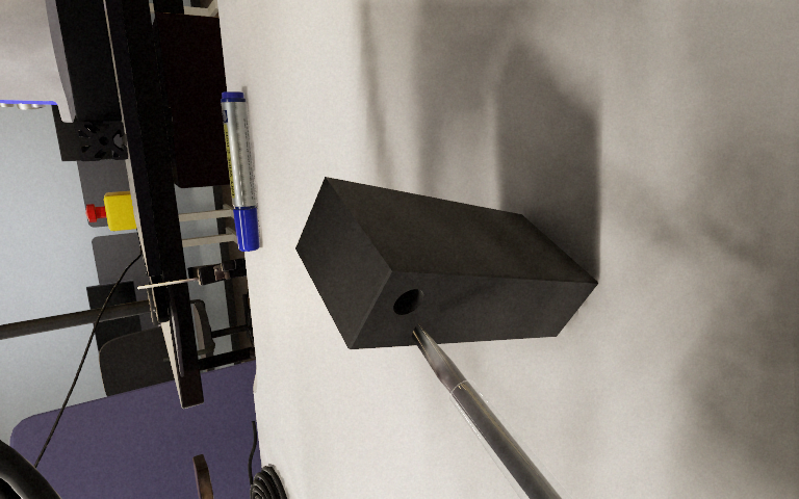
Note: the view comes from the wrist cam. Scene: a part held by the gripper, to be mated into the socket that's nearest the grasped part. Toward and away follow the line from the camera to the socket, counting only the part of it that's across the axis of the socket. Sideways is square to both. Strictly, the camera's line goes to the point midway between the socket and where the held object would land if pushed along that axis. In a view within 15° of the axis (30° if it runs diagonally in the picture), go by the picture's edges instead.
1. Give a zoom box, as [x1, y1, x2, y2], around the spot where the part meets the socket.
[290, 170, 570, 450]
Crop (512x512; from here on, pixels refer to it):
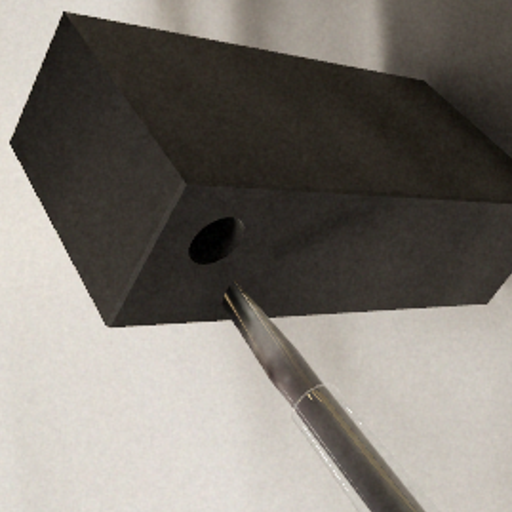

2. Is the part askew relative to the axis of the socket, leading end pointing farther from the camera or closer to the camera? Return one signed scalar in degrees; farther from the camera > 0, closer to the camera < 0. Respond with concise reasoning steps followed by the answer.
If it were straight, the part would be seen about 58° from end-on
It's seen about 58° from end-on
Its back end leans 58 - 58 = 0°
=> 0

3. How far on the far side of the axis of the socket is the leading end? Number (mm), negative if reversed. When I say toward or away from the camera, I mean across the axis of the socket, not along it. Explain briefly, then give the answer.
Leading end at (228, 292), socket at (216, 241)
Gap along the axis ≈ 2.3 mm
Pushed straight in, it lands at (217, 276)
Its miss has a component of 28.7 px farther from the camera
Scale that way ≈ 5.88 px/mm
Offset = 28.7 / 5.88 = 4.9 mm
=> +4.9

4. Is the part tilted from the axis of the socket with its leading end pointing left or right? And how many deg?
Left, 3°

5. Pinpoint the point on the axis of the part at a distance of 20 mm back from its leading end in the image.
(356, 458)

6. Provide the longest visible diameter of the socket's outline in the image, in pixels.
63 px

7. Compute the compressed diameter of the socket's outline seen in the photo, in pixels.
36 px

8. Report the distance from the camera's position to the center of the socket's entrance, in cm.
8.3 cm

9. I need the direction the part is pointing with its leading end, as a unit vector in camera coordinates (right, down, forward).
[-0.50, -0.57, 0.65]

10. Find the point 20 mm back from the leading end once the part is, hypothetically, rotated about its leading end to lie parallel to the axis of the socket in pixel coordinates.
(345, 467)

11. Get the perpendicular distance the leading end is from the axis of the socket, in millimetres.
5.2 mm
